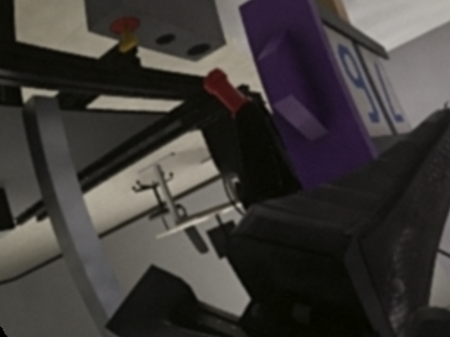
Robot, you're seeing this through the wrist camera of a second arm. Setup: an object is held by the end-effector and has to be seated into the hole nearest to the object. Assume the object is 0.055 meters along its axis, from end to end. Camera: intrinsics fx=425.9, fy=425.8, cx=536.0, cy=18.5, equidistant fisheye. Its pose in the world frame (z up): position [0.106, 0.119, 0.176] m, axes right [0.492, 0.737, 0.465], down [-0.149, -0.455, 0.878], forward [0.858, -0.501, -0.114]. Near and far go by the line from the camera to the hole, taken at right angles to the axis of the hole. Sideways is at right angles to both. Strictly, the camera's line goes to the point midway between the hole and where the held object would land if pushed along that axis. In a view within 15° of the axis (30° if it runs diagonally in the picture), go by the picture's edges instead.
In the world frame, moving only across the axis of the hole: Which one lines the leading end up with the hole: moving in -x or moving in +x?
-x
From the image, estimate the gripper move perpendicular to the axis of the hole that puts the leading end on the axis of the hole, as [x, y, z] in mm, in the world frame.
[-4.8, 1.0, 0.0]
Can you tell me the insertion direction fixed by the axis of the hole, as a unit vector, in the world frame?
[0.00, 0.00, -1.00]
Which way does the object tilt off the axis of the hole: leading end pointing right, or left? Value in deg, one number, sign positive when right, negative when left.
-23.7
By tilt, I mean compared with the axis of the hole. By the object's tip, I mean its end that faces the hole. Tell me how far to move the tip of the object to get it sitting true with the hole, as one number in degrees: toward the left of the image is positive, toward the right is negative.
-23.7°
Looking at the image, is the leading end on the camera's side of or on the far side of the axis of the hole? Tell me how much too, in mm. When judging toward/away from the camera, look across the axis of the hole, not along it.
Unclear from this view: somewhere between 5 mm to the camera's side and 9 mm to the far side. I'd look again from closer, or from another side.
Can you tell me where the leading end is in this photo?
(212, 77)
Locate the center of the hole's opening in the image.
(198, 49)
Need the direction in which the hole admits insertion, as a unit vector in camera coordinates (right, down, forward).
[-0.46, -0.88, 0.11]
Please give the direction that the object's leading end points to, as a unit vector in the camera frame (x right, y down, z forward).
[-0.81, -0.58, -0.01]
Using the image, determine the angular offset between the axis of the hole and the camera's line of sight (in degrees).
69.3
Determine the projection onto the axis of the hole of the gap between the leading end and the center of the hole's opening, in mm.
24
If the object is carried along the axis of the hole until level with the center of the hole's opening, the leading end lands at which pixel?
(203, 49)
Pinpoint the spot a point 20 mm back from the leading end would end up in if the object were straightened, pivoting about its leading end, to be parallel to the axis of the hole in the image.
(220, 100)
